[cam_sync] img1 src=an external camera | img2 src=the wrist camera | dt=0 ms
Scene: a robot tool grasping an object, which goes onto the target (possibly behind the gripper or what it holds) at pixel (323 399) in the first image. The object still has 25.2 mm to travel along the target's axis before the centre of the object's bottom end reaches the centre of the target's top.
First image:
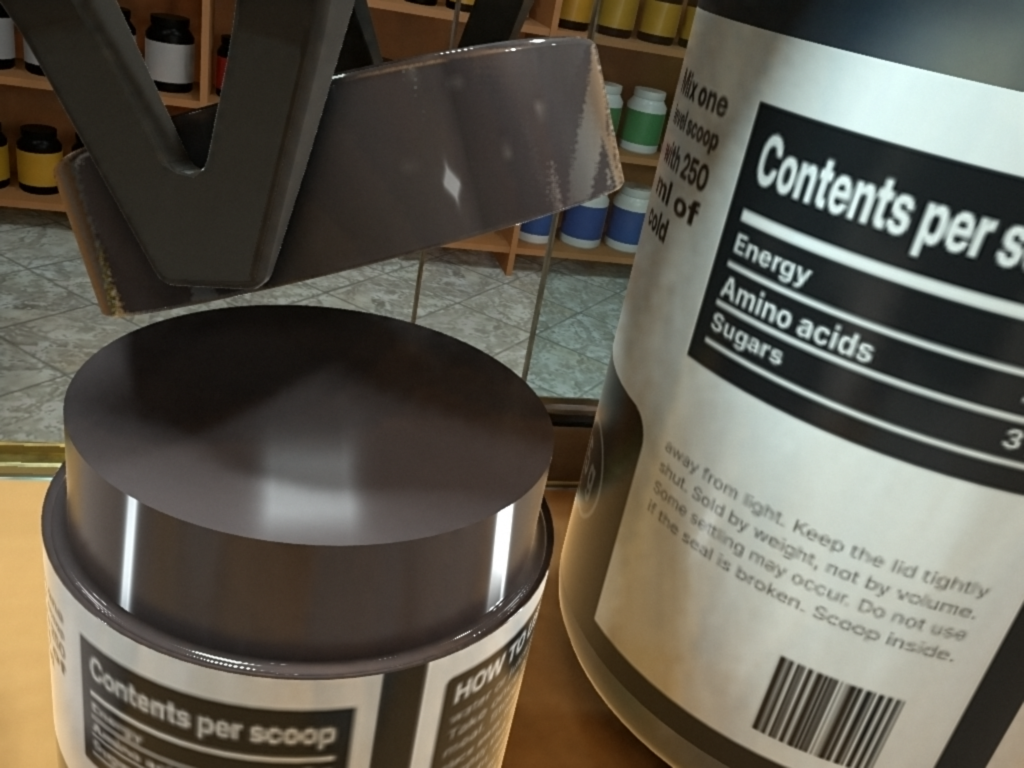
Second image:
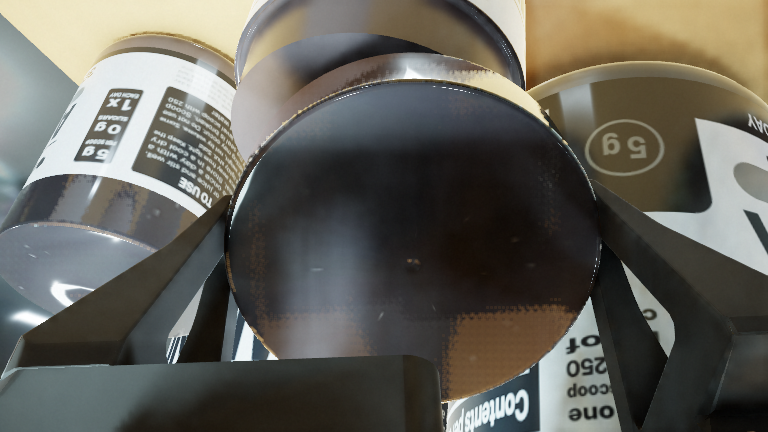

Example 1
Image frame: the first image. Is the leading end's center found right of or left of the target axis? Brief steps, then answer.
Leading end at (371, 244), target at (323, 399)
Gap along the axis ≈ 25.2 mm
Pushed straight on, it lands at (357, 369)
Its miss has a component of 29.7 px right
Scale that way ≈ 5.51 px/mm
Offset = 29.7 / 5.51 = 5.4 mm
Answer: Right
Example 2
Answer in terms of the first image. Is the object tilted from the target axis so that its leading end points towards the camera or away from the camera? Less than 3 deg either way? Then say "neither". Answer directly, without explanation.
Towards
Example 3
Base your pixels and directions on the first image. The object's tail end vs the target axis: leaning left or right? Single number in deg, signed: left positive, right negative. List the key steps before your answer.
Leading end at (371, 244)
20 mm back along its center line: (340, 132)
If it were straight, that would be at (383, 132)
The difference has a component of 43.4 px left
At about 5.93 px/mm, that's 43.4 / 5.93 = 7.3 mm
Its tail end leans asin(7.3 / 20) = 21° that way, so its leading end points right
Answer: 21
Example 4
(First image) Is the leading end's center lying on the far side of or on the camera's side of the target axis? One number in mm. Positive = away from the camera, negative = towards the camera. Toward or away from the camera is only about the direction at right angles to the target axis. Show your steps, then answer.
The first image: leading end at (371, 244), target at (323, 399)
The second image: leading end at (409, 218), target at (369, 146)
Let g be the gap along the axis, d the offset away from the first image's camera, and s the offset to the right in the first image
s ≈ 5.4 mm
In the first image it looks 28.4 mm out along the axis: 0.88 g + 0.48 d - 0.01 s = 28.4
In the second image it looks 14.2 mm across the axis (right is positive): 0.88 d + 0.48 s = 14.2
Solving: g = 25.1 mm, d = 13.2 mm
Answer: 13.2
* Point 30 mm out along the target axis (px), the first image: (339, 239)
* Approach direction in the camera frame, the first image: [-0.17, 0.88, 0.44]
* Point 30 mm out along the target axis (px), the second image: (355, 227)
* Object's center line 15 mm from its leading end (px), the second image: (411, 246)
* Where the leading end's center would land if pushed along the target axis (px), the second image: (417, 151)
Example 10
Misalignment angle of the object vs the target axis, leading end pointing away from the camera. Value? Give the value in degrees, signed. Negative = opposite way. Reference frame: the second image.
26
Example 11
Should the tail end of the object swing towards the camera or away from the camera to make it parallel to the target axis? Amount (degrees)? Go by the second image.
26 deg away
